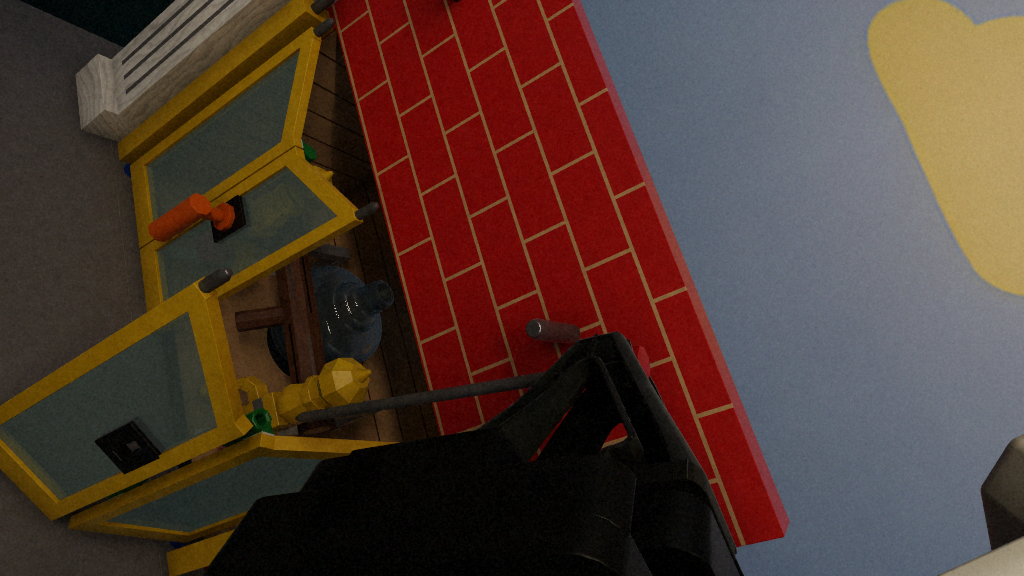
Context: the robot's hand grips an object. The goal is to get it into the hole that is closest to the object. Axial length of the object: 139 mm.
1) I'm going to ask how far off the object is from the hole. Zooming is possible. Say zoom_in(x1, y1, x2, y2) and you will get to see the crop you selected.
zoom_in(200, 340, 350, 490)
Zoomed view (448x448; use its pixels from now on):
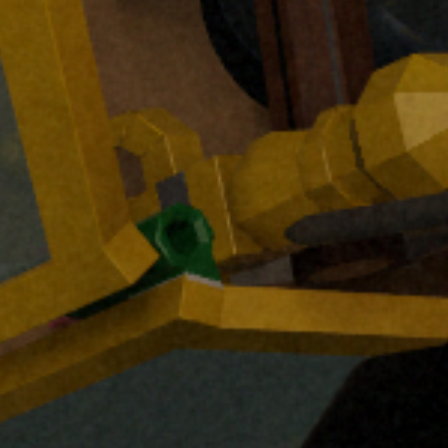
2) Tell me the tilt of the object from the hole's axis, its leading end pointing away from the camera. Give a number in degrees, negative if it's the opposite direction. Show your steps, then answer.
Leading end at (288, 234)
20 mm back along its center line: (400, 216)
If it were straight, that would be at (400, 186)
The difference has a component of 9.1 px toward the camera
At about 5.79 px/mm, that's 9.1 / 5.79 = 1.6 mm
Its back end leans asin(1.6 / 20) = 5° that way, so its leading end points away from the camera
So: 5
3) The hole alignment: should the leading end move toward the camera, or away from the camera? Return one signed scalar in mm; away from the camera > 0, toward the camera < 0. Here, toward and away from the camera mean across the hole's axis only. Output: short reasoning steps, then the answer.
Leading end at (288, 234), hole at (186, 235)
Gap along the axis ≈ 15.7 mm
Pushed straight in, it lands at (205, 269)
Its miss has a component of 5.1 px away from the camera
Scale that way ≈ 6.23 px/mm
Offset = 5.1 / 6.23 = 0.8 mm
So: -0.8
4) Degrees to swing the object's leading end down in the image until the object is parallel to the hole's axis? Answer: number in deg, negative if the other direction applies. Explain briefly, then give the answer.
Leading end at (288, 234)
20 mm back along its center line: (400, 216)
If it were straight, that would be at (400, 186)
The difference has a component of 27.1 px down in the image
At about 8.12 px/mm, that's 27.1 / 8.12 = 3.3 mm
Its back end leans asin(3.3 / 20) = 9° that way, so its leading end points up in the image
So: 9
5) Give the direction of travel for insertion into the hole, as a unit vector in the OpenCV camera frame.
[-0.83, 0.38, 0.40]
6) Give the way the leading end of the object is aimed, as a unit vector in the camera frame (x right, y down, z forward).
[-0.86, 0.21, 0.47]
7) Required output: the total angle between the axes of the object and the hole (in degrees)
11
